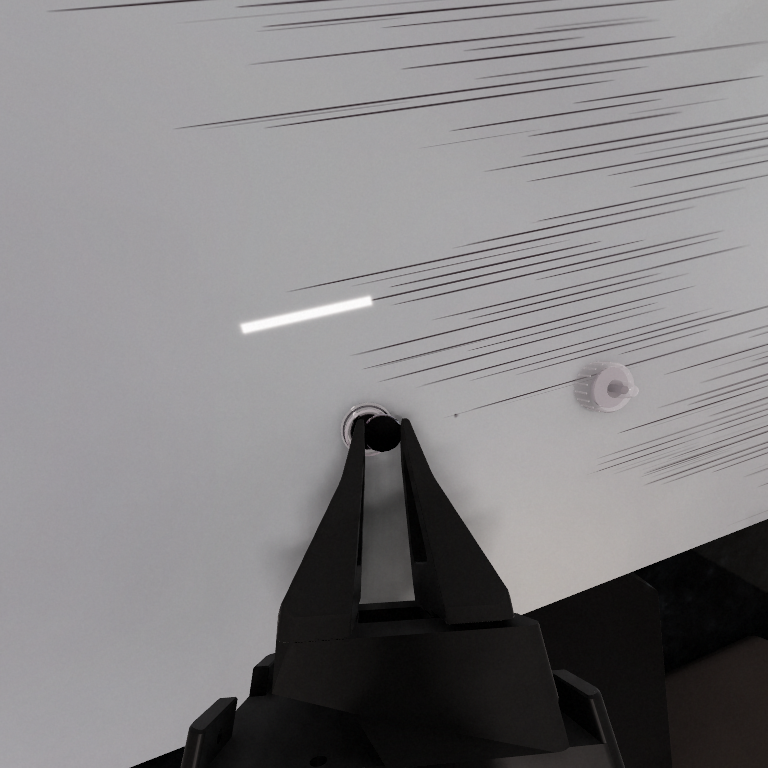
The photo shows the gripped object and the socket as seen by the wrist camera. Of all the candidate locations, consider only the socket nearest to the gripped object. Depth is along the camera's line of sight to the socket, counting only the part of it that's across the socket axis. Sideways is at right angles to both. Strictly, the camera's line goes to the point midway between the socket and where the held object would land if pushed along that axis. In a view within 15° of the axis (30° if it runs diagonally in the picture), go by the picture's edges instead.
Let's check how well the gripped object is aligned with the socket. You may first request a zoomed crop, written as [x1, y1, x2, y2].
[330, 380, 430, 480]
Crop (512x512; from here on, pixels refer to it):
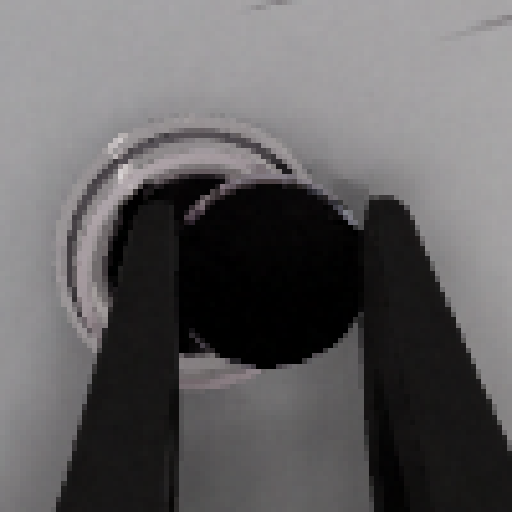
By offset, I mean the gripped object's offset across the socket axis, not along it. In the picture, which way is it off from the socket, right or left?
right
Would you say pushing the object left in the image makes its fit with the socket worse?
No
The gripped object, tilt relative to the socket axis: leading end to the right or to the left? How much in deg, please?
6.6° right
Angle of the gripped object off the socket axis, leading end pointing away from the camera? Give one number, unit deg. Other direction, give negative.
-0.9
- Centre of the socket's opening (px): (201, 272)
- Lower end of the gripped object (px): (268, 265)
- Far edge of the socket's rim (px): (242, 367)
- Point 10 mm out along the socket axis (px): (212, 303)
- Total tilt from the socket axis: 6.6°
